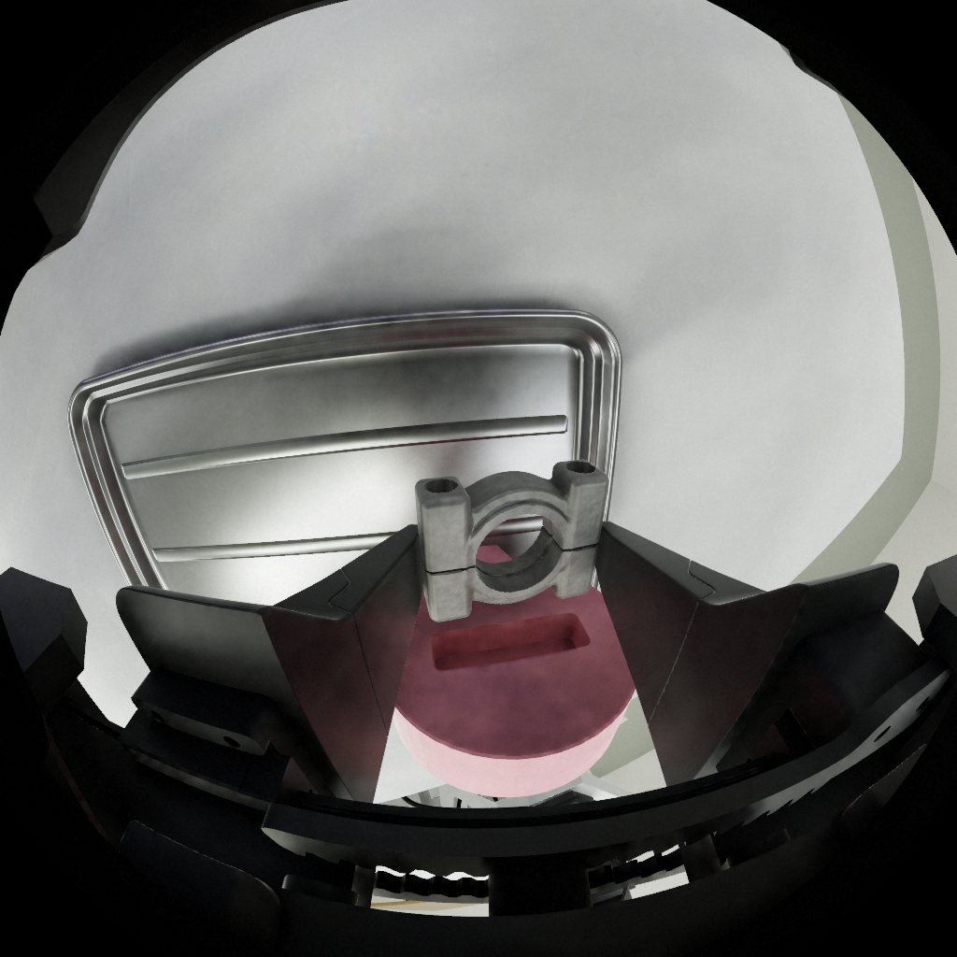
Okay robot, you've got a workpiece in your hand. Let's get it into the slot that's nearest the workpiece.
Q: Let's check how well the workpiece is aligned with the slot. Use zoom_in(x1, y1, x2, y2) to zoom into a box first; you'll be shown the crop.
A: zoom_in(350, 410, 640, 700)
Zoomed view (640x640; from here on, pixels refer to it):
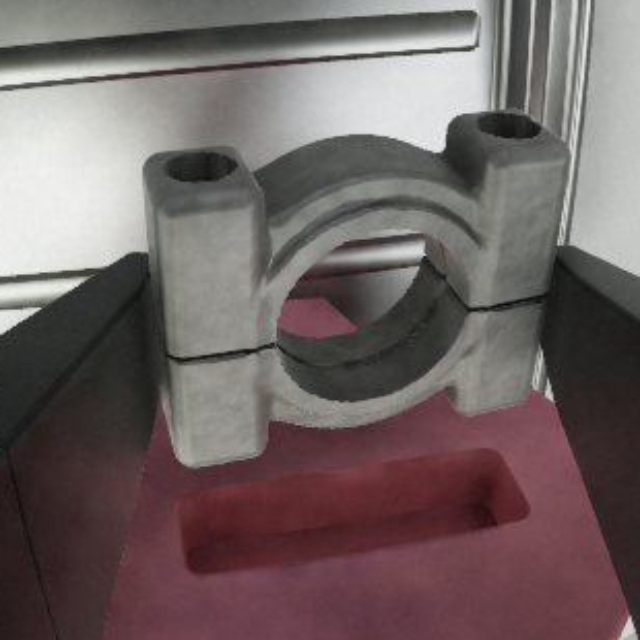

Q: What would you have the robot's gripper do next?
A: Roll the workpiece 5° clockwise, as seen from its back end. Then push it straight in.

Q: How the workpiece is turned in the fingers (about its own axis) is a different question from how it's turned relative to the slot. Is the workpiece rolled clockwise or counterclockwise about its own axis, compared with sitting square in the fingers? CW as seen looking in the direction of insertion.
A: counterclockwise

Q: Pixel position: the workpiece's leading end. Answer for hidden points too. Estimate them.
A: (352, 413)

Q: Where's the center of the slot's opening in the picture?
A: (353, 508)

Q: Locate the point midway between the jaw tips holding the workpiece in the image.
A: (338, 289)

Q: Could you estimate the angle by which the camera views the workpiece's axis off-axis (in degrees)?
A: 49°

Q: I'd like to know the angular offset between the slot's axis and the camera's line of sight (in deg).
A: 43°

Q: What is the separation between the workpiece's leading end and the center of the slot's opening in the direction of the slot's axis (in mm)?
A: 19.5 mm

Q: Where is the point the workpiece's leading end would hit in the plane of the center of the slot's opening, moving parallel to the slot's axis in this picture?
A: (347, 511)

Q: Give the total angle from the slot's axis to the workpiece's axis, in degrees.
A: 1°
